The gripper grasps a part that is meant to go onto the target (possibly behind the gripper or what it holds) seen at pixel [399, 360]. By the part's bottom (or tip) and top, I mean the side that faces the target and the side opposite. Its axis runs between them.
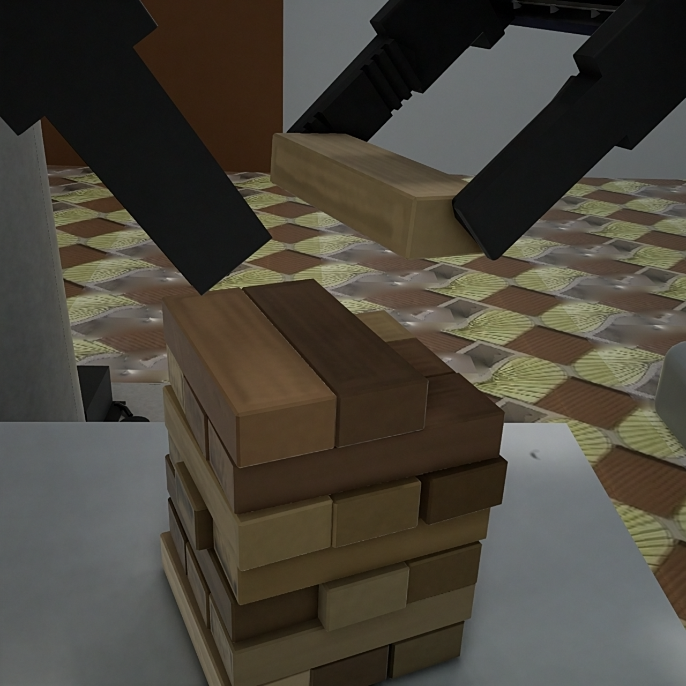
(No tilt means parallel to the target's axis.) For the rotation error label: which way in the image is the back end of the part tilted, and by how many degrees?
Right, 3°

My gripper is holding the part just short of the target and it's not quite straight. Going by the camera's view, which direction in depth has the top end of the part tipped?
Away from the camera

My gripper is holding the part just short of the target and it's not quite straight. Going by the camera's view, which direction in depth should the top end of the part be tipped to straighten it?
Toward the camera

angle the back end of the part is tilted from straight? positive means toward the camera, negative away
-2°

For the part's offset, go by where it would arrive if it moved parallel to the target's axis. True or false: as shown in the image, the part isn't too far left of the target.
False

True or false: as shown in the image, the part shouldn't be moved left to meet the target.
True

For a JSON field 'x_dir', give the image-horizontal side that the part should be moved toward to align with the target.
right

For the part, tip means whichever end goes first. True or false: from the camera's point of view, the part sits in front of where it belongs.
True
